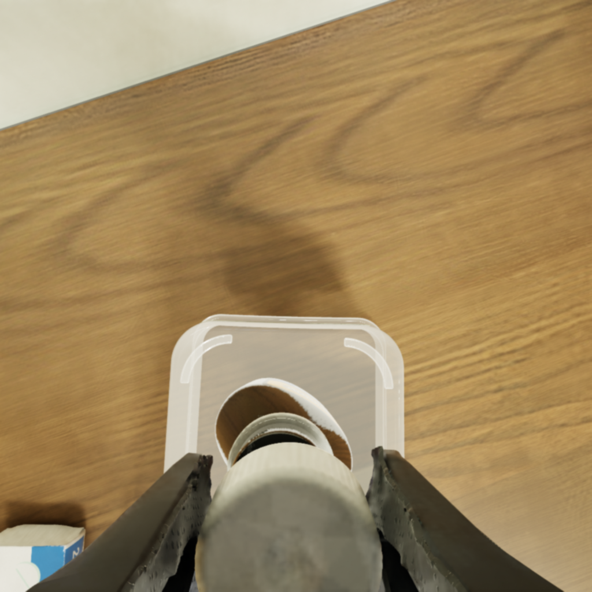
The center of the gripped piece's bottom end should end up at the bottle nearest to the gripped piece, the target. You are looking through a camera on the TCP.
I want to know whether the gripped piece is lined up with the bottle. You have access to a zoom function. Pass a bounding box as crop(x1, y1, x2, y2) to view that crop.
crop(170, 352, 410, 592)
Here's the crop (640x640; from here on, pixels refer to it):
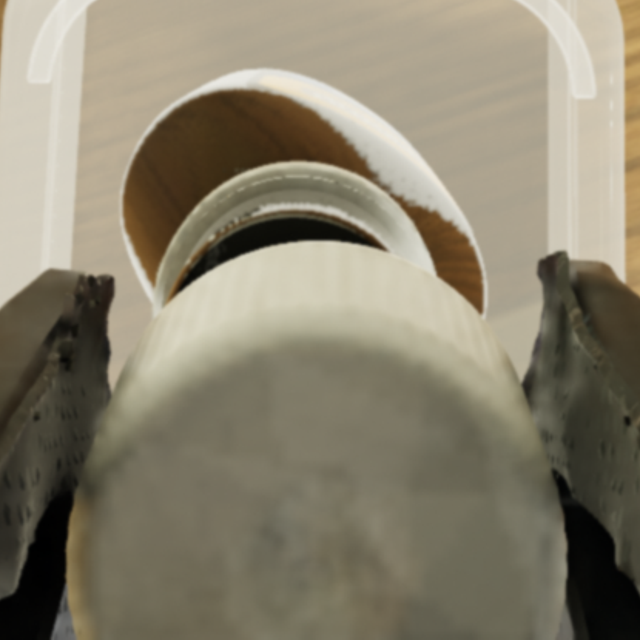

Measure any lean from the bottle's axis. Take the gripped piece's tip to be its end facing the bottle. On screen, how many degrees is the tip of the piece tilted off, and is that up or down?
4°, up

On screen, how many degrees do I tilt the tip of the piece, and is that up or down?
4°, down

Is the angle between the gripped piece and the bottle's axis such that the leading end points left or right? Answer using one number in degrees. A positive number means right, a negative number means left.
0

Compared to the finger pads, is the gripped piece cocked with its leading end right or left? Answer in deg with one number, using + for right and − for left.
+1

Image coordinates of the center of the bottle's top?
(292, 351)

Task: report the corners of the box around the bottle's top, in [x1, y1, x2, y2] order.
[157, 211, 428, 493]

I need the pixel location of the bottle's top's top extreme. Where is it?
(293, 210)

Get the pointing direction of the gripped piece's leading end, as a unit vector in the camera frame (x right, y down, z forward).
[-0.01, 0.05, 1.00]

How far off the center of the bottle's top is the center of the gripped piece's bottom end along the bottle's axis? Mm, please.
Can't tell exactly from nearly end-on: about 21 to 35 mm. A side view would settle it.

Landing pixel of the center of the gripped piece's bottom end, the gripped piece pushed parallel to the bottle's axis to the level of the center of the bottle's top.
(321, 352)
